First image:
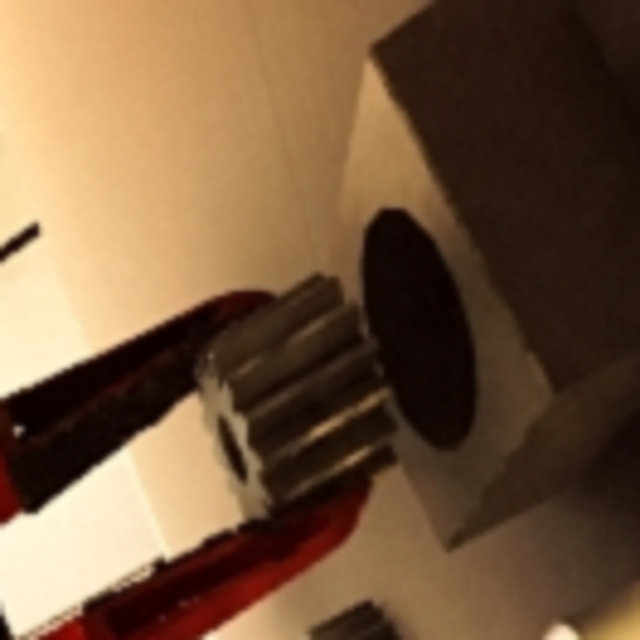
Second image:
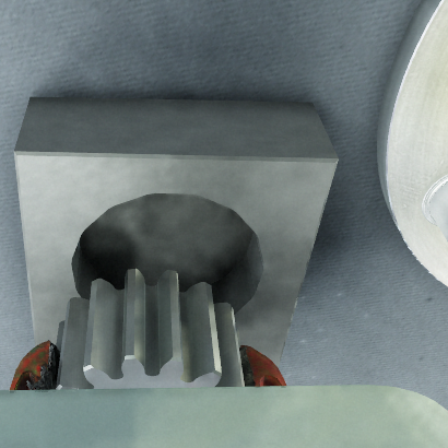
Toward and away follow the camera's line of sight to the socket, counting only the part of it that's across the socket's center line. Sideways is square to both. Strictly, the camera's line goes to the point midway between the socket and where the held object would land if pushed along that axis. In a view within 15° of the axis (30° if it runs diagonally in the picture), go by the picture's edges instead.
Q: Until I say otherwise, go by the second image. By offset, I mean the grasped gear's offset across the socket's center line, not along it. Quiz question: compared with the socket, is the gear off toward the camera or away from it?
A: Away from it
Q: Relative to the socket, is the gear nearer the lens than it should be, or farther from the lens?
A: Farther
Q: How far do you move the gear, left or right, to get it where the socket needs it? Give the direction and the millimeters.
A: 5 mm right
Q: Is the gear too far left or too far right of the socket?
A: left
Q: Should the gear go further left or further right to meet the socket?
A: right
